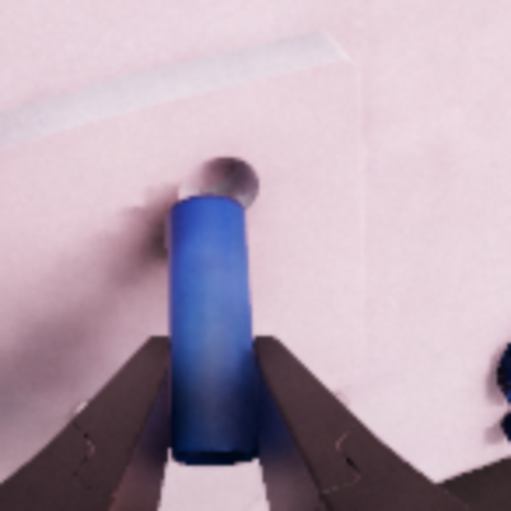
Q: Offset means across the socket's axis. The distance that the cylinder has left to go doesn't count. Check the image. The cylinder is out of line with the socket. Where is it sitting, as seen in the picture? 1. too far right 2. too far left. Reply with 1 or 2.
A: 2

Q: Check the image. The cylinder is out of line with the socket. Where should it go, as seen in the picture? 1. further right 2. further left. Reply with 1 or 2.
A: 1

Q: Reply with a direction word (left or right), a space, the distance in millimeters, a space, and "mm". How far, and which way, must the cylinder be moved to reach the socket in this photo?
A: right 4 mm

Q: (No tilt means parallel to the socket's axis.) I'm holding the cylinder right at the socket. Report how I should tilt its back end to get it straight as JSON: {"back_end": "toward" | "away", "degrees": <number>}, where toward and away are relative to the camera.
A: {"back_end": "toward", "degrees": 18.2}

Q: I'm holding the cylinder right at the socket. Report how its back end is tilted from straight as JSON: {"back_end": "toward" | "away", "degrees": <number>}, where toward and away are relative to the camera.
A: {"back_end": "away", "degrees": 18.2}

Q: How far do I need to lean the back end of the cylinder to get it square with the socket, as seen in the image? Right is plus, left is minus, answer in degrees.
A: 16.8°

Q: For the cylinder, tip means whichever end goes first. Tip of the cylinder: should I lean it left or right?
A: Left.
